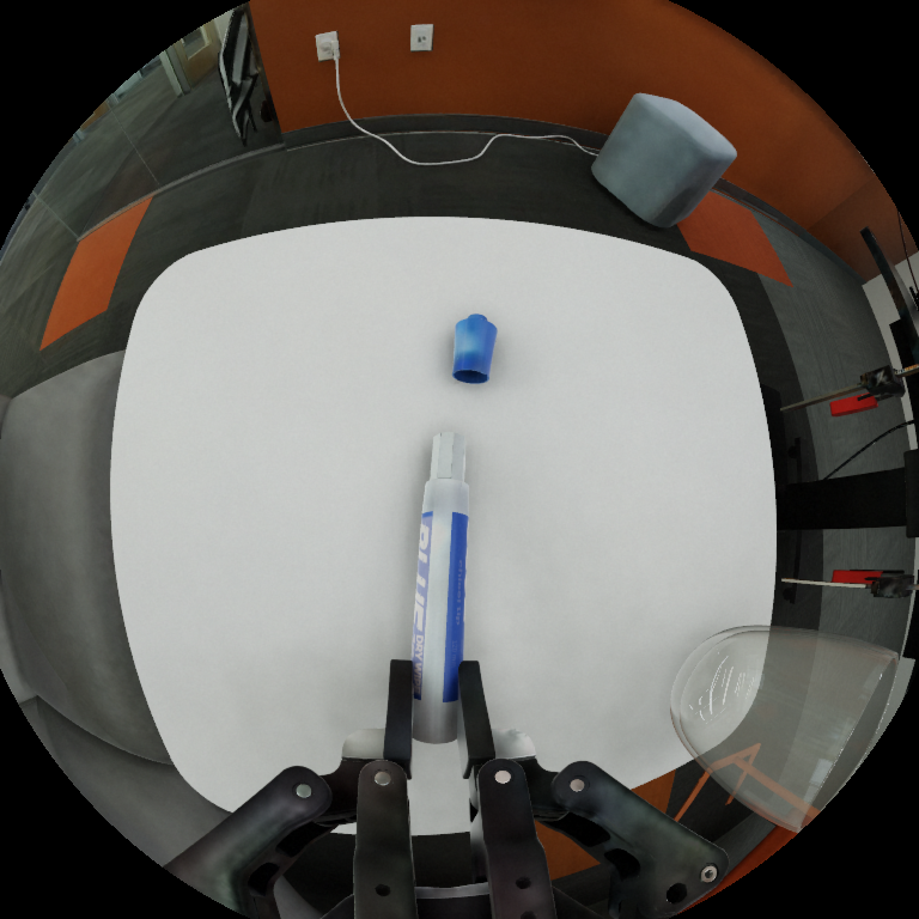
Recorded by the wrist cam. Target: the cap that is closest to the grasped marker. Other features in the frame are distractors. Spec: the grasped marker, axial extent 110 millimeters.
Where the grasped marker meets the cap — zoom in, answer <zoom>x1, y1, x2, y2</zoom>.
<zoom>360, 320, 580, 540</zoom>
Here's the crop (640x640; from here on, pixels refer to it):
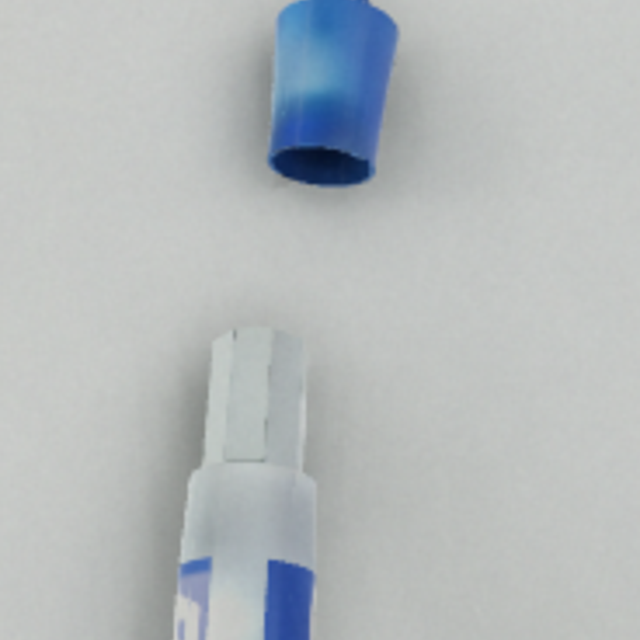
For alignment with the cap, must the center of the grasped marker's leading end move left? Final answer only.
no
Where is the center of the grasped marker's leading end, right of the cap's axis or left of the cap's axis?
left
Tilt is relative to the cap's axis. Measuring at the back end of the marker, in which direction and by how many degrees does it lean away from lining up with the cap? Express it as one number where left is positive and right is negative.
-3°
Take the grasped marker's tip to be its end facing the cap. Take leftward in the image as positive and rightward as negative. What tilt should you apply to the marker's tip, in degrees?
-3°
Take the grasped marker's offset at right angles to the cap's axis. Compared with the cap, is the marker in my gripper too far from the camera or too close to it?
It's too close to the camera.
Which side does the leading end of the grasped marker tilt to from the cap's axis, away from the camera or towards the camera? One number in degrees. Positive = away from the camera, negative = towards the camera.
+14
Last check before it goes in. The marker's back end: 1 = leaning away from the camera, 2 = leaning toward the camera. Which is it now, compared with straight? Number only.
2
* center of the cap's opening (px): (321, 166)
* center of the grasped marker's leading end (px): (261, 348)
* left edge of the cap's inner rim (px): (271, 160)
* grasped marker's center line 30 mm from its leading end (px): (247, 568)
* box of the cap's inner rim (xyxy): [271, 146, 370, 185]
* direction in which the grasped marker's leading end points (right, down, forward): [0.05, -0.92, 0.38]
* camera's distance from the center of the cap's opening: 14.7 cm
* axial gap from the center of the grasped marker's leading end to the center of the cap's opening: 28.4 mm
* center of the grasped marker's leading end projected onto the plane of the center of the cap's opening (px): (286, 153)
